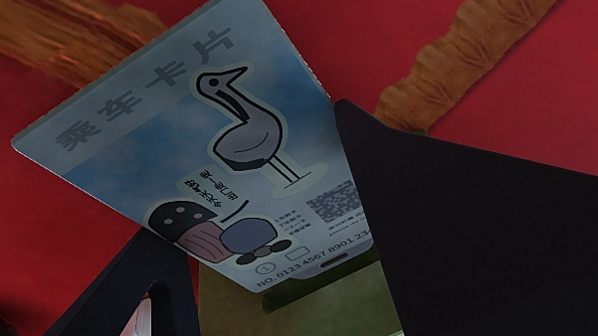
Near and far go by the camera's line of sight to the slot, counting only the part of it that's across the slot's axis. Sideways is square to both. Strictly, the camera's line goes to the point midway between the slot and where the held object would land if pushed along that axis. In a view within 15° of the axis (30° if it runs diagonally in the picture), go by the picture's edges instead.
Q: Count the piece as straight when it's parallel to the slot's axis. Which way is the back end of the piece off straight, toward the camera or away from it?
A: Toward the camera, by 8°.
